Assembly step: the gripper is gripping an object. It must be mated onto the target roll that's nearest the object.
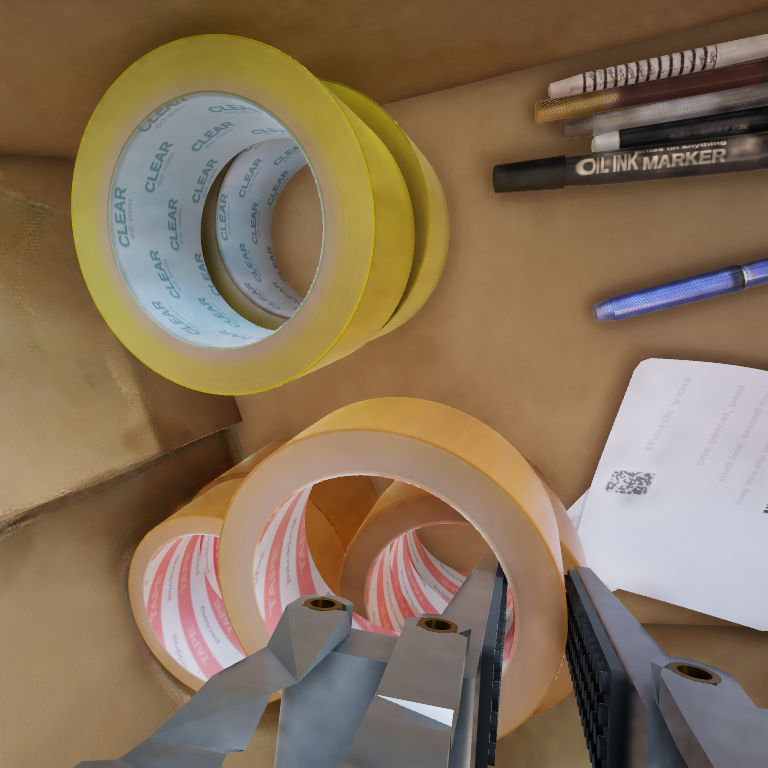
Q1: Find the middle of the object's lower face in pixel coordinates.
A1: (405, 538)
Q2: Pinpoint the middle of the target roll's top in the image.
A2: (459, 612)
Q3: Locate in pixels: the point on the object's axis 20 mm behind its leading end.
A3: (389, 571)
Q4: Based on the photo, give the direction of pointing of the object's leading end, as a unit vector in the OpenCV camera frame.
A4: [0.27, -0.20, 0.94]
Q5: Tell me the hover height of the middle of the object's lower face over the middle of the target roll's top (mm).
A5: 18.8
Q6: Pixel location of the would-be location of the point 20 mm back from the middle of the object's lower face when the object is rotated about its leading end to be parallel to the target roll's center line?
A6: (390, 571)
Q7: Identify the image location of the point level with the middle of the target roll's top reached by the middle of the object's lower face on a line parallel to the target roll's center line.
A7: (416, 514)
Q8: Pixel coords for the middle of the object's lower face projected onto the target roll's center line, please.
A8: (452, 646)
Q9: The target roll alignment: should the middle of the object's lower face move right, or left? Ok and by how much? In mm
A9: 26.2 mm right
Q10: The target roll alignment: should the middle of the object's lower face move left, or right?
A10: Right
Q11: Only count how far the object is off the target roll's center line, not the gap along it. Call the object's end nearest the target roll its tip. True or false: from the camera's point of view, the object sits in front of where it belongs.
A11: True
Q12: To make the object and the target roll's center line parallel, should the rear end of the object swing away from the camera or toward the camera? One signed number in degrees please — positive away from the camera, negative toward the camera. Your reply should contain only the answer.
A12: 0
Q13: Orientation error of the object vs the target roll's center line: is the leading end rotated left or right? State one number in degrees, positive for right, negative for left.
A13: 0
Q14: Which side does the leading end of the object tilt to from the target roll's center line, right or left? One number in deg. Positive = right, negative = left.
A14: 0
